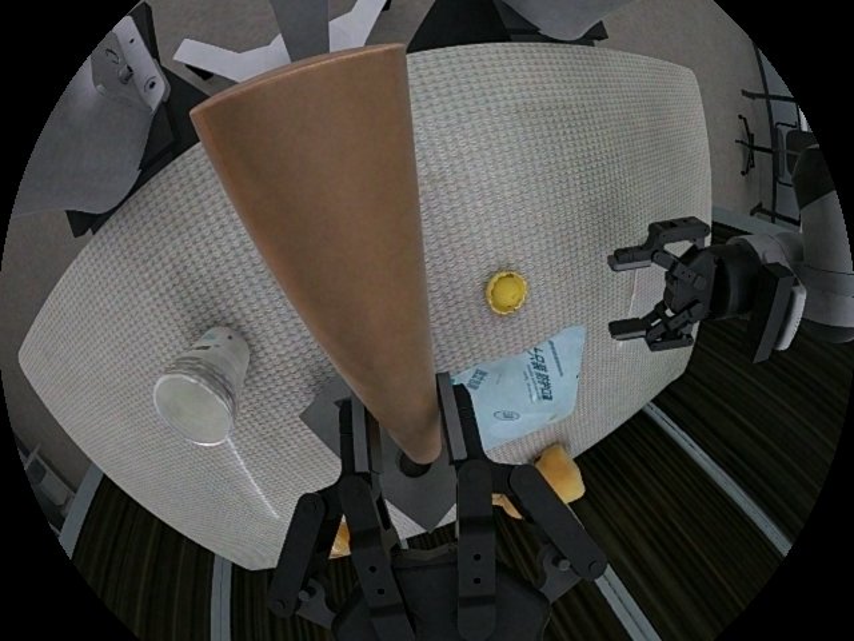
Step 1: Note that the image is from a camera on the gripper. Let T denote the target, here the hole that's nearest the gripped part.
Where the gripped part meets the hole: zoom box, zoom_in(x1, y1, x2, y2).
zoom_in(360, 380, 500, 520)
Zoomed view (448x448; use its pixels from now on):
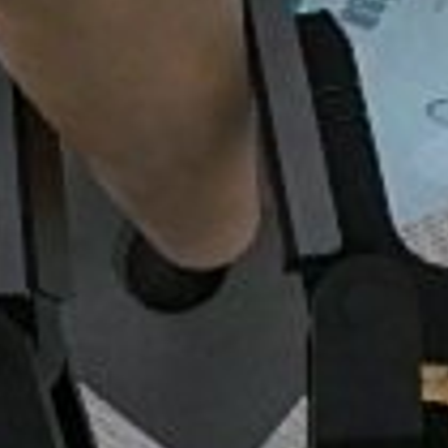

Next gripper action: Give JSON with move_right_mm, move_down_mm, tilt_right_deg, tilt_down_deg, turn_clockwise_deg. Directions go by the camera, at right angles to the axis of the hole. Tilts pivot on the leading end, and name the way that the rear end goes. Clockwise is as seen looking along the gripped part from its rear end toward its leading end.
{"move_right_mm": -9.0, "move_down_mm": 9.4, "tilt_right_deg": 0, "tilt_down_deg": 0, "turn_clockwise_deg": 0}

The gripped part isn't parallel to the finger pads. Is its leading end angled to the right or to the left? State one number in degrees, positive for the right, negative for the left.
0

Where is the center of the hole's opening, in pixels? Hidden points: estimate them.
(170, 255)

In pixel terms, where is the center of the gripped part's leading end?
(201, 214)

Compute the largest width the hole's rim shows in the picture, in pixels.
118 px

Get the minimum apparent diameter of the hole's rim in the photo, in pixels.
114 px

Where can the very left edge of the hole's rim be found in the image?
(111, 254)

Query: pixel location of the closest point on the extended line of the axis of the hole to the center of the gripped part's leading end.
(166, 250)

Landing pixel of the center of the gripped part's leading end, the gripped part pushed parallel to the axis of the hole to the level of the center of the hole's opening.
(205, 221)
